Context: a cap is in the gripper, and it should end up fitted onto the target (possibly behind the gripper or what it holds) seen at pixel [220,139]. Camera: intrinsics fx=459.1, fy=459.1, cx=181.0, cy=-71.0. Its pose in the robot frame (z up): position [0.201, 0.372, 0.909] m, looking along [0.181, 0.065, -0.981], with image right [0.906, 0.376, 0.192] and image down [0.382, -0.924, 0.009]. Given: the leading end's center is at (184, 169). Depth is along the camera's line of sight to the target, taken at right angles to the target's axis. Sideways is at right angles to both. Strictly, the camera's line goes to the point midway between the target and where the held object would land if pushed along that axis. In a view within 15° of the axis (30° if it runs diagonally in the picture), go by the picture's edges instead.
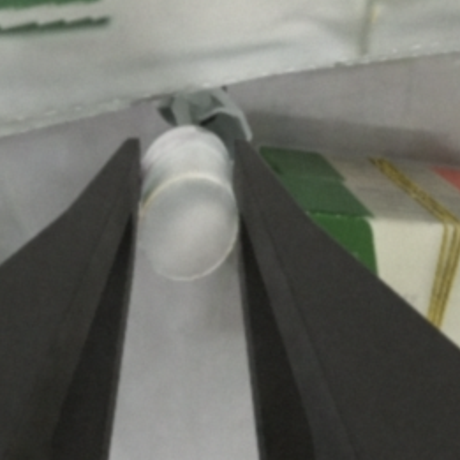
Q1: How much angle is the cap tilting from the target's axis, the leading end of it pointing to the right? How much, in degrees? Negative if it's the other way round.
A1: +5
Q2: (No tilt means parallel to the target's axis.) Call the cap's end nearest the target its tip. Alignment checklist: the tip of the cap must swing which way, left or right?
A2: left
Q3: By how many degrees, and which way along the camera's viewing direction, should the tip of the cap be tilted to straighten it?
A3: 13° toward the camera
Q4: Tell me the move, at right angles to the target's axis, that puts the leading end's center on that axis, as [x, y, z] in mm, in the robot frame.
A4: [8.7, 7.4, 0.0]
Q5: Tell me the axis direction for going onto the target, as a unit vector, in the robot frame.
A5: [0.00, 0.00, -1.00]
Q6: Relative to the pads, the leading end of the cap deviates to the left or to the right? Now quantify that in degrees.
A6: 2° left
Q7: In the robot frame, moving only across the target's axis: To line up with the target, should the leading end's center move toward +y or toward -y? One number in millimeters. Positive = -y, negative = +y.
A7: -7.4
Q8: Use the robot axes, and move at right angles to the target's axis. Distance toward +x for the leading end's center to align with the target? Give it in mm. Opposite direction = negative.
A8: +8.7
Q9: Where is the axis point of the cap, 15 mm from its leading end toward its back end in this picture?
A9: (186, 195)
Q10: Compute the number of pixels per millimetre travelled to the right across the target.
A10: 3.9
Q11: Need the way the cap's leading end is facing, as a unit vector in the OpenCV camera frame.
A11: [-0.02, 0.16, 0.99]
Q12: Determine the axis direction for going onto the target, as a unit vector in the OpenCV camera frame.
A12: [-0.19, -0.01, 0.98]
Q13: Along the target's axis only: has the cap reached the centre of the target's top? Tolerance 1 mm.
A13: No
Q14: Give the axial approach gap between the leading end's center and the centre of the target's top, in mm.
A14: 6.5
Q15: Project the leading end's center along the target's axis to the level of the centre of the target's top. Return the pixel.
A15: (179, 156)
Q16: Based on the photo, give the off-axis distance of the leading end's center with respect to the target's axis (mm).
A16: 11.4
